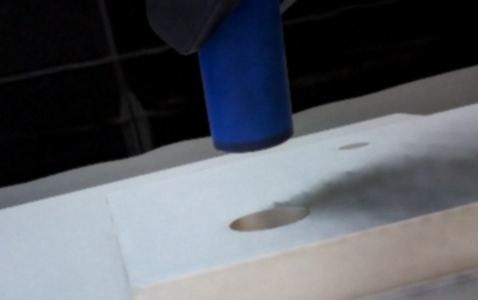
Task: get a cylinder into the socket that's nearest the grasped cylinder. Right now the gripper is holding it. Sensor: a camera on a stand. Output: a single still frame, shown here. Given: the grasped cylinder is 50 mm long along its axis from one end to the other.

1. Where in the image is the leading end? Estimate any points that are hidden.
(253, 141)
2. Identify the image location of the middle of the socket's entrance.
(268, 218)
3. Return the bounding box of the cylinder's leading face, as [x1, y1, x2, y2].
[213, 128, 294, 154]
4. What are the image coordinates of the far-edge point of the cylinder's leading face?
(251, 130)
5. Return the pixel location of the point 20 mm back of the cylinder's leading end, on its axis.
(238, 39)
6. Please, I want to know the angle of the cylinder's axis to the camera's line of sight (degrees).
74.6°
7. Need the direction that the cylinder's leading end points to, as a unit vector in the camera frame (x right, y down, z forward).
[0.20, 0.90, 0.39]
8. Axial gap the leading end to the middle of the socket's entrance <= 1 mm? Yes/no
No
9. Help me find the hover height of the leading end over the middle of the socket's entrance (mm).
17 mm
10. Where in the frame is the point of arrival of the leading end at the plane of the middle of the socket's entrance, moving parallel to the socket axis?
(268, 221)
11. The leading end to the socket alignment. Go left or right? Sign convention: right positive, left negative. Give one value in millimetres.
0
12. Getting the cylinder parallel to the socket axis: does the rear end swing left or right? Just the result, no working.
Left
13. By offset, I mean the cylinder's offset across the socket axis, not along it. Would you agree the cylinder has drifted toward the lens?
Yes
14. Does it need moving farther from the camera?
Yes.
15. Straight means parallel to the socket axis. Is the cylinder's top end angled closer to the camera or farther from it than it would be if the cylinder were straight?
It's angled closer to the camera.
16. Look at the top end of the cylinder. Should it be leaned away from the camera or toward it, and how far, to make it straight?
Away from the camera, 7.7 degrees
